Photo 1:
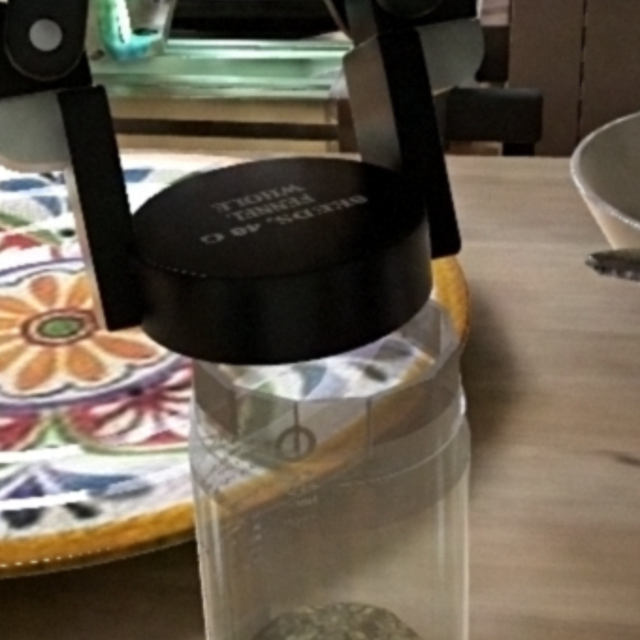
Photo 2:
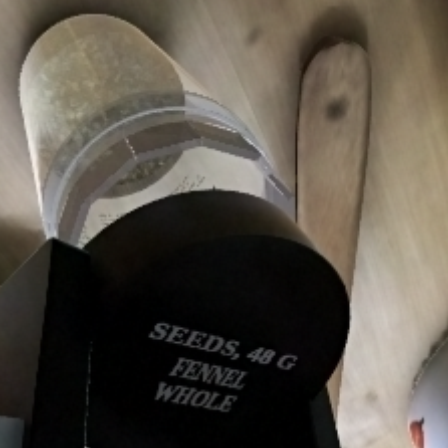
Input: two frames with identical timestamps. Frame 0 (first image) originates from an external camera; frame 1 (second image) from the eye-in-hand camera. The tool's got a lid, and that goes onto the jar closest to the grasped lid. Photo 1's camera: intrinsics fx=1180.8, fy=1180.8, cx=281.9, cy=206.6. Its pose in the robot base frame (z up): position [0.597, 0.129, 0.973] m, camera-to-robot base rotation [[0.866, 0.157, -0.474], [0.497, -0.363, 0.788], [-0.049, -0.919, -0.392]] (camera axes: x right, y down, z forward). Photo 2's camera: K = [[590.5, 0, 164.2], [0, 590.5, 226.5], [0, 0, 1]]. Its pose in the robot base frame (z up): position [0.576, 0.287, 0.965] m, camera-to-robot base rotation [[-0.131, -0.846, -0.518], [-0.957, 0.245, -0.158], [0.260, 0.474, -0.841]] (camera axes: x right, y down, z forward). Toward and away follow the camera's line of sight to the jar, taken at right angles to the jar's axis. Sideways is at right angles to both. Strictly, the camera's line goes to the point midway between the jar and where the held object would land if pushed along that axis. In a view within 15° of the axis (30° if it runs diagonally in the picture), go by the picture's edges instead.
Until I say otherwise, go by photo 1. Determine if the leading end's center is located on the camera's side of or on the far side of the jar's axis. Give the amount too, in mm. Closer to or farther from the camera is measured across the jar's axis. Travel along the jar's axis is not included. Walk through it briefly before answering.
Photo 1: leading end at (282, 288), jar at (323, 332)
Photo 2: leading end at (186, 312), jar at (186, 254)
Let g be the gap along the axis, d the offset away from photo 1's camera, and s the offset to the right in photo 1
s ≈ -6.1 mm
In photo 1 it looks 7.1 mm out along the axis: 0.87 g + 0.49 d + 0.01 s = 7.1
In photo 2 it looks -5.0 mm across the axis (right is positive): -0.98 d - 0.21 s = -5.0
Solving: g = 4.6 mm, d = 6.4 mm
Answer: 6.4 mm to the far side
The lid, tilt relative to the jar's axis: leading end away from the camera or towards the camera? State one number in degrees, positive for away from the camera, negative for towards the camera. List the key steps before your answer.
If it were straight, the lid would be seen about 63° from end-on
It's seen about 63° from end-on
Its back end leans 63 - 63 = 0°
Answer: 0
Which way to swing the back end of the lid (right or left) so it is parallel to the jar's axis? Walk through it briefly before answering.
Leading end at (282, 288)
10 mm back along its center line: (276, 230)
If it were straight, that would be at (279, 230)
The difference has a component of 3.4 px left
At about 6.48 px/mm, that's 3.4 / 6.48 = 0.5 mm
Its back end leans asin(0.5 / 10) = 3° that way, so its leading end points right
Answer: Right
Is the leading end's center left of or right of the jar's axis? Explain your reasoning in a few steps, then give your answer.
Leading end at (282, 288), jar at (323, 332)
Gap along the axis ≈ 4.6 mm
Pushed straight on, it lands at (284, 314)
Its miss has a component of 38.8 px left
Scale that way ≈ 6.38 px/mm
Offset = 38.8 / 6.38 = 6.1 mm
Answer: Left
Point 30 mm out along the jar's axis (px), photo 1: (316, 150)
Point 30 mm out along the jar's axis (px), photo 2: (255, 375)
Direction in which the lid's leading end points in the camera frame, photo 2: [-0.29, -0.51, 0.81]
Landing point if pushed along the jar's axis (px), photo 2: (178, 297)
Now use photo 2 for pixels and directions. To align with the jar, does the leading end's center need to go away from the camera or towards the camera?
Towards
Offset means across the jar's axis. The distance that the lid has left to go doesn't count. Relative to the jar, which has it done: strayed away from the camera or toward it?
away
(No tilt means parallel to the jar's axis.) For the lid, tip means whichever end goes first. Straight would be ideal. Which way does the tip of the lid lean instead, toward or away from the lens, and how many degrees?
Toward the lens, 3°
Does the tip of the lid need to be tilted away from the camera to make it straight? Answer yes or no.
yes
